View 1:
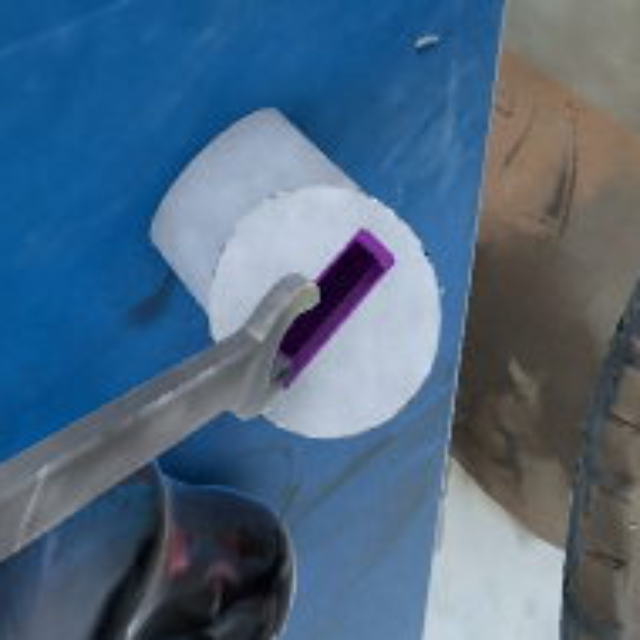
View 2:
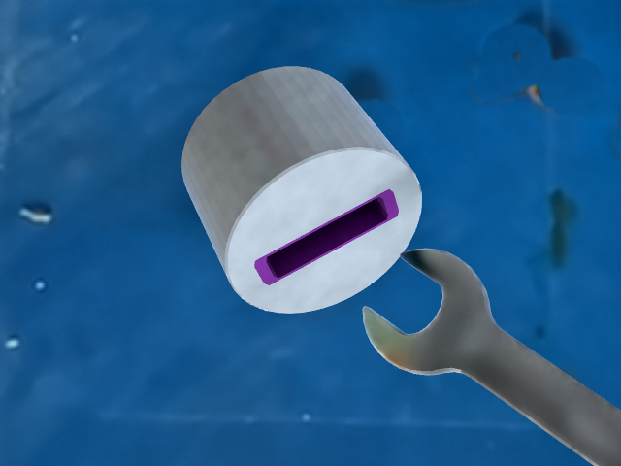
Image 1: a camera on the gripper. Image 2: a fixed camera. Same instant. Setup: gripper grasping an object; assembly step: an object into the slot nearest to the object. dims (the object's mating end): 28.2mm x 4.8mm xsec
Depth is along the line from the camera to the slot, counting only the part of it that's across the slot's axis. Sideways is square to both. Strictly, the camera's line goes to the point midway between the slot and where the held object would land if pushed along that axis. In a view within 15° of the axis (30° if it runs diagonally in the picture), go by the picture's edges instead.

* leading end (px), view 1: x=297, y=329
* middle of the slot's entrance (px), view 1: x=324, y=307
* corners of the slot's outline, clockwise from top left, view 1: x=357, y=237, x=386, y=266, x=289, y=379, x=260, y=348
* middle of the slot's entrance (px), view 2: x=328, y=238
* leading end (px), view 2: x=383, y=281
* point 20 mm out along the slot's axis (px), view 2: x=363, y=294
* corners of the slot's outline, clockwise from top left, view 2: x=263, y=258, x=381, y=195, x=389, y=218, x=275, y=279
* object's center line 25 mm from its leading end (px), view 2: x=473, y=344
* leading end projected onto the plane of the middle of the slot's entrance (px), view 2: x=351, y=233
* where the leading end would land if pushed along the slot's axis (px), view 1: x=298, y=318
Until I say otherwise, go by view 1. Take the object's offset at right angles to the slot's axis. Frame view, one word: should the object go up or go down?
up
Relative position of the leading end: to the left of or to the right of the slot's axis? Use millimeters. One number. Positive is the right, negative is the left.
-5.9
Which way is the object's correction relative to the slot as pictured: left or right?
Right
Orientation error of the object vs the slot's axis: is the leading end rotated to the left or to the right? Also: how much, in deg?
25° right
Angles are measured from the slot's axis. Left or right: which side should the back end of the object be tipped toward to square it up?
Right
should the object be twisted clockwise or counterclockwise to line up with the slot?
clockwise
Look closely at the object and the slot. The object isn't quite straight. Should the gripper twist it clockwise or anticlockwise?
clockwise
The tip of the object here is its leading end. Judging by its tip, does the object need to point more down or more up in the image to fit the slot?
down
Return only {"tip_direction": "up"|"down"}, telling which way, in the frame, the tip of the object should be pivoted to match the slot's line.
{"tip_direction": "down"}
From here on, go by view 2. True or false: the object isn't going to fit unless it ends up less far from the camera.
True
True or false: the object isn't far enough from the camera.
False
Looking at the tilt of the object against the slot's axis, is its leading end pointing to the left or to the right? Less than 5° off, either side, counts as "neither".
left
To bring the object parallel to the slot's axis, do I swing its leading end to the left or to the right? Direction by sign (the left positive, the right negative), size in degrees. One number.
-21
